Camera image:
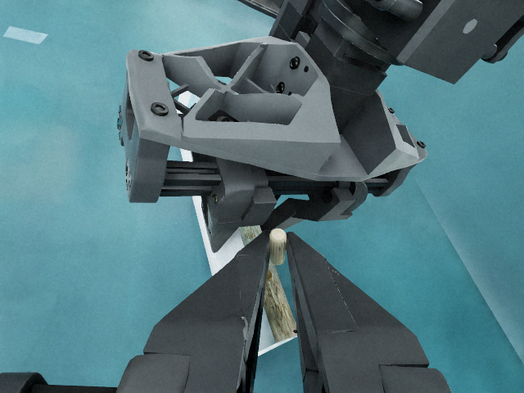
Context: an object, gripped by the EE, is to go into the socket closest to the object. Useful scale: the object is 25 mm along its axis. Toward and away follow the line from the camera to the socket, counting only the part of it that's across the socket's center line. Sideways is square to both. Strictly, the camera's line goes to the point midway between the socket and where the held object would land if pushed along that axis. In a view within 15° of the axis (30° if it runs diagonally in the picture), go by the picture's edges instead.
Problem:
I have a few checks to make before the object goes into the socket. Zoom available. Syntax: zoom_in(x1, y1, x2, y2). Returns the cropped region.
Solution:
zoom_in(200, 220, 310, 330)
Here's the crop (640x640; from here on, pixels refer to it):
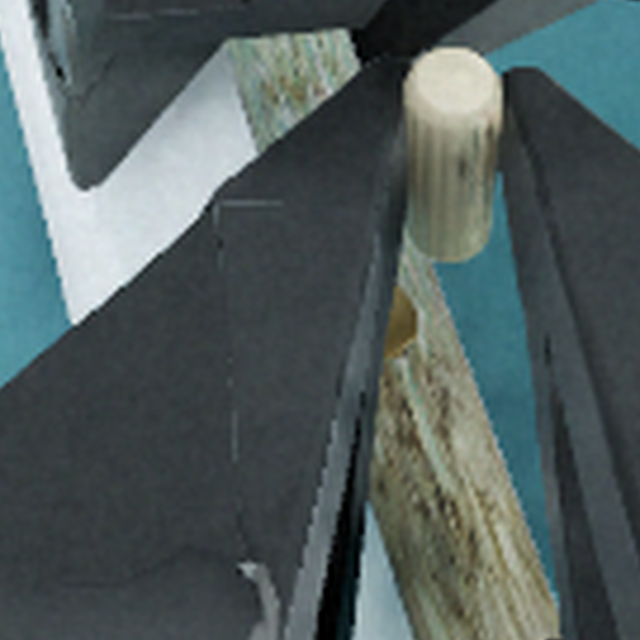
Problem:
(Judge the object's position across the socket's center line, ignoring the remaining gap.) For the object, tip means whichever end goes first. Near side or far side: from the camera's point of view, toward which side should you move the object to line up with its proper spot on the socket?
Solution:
Far side
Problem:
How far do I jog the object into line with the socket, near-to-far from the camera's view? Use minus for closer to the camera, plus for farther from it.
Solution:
+1.5 mm
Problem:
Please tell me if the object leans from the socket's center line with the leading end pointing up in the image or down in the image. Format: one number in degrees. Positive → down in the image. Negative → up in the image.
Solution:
20
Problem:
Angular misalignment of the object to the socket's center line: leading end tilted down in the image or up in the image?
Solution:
Down
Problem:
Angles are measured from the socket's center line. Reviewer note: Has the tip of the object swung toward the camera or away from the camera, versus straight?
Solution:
The tip has swung 18° away from the camera.
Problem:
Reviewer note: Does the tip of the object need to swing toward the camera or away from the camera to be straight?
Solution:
The tip needs to swing 18° toward the camera.
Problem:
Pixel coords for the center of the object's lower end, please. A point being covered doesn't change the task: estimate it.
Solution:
(447, 233)
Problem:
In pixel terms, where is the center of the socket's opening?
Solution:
(383, 317)
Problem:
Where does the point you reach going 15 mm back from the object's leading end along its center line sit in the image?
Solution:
(450, 143)
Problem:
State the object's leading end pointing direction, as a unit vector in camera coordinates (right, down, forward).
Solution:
[0.02, 0.66, 0.75]
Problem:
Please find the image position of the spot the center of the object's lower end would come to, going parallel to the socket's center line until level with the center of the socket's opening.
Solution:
(362, 312)
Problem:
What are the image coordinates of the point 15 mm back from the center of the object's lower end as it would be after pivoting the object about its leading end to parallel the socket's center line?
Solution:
(530, 155)
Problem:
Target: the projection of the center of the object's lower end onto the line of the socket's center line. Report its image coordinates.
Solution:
(469, 238)
